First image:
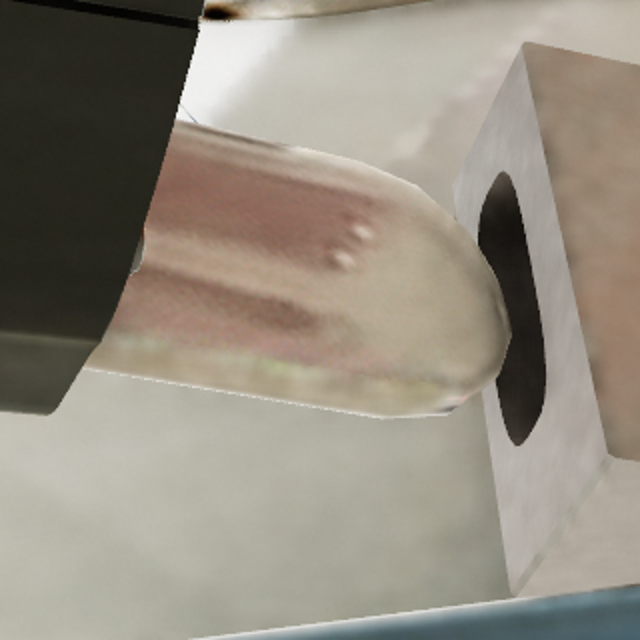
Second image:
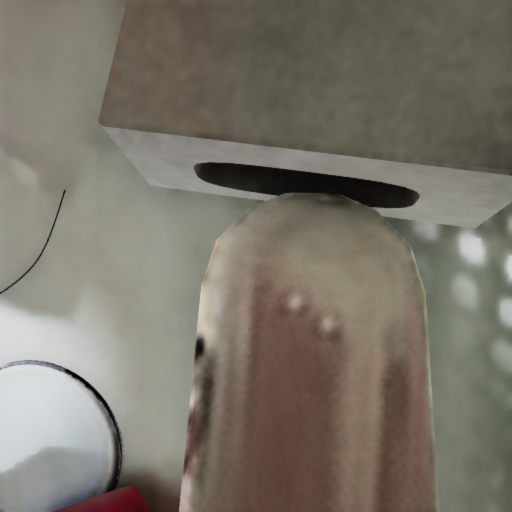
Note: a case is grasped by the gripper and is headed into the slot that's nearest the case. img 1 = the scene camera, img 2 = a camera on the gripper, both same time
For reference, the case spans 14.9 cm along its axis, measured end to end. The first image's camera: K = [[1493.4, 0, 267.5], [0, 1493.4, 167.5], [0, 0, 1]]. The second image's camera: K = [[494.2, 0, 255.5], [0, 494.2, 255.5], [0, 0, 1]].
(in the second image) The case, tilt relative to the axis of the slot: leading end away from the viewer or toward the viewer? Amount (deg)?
Away, 9 deg
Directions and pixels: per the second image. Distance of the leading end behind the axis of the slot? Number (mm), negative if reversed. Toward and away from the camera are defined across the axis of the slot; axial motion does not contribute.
-0.2
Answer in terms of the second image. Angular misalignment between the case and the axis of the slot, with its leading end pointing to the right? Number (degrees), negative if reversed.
-6
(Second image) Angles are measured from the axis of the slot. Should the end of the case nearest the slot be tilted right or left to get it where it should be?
right
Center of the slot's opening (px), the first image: (509, 300)
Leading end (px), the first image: (497, 308)
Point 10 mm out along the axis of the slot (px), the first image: (426, 285)
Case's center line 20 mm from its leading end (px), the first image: (340, 276)
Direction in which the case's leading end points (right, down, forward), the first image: [0.91, 0.21, 0.36]
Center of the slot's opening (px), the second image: (303, 186)
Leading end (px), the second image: (312, 197)
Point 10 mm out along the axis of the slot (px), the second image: (294, 244)
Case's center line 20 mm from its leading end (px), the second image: (310, 316)
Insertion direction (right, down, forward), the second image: [0.16, -0.97, 0.19]
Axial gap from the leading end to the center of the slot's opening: 1.7 mm
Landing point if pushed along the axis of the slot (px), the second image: (314, 187)
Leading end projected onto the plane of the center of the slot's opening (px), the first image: (511, 311)
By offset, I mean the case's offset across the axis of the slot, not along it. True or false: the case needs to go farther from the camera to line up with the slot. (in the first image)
True
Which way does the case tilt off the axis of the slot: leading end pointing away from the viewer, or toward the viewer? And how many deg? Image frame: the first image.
Away, 11 deg
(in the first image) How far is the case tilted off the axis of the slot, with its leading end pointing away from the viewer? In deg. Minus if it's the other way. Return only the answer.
11
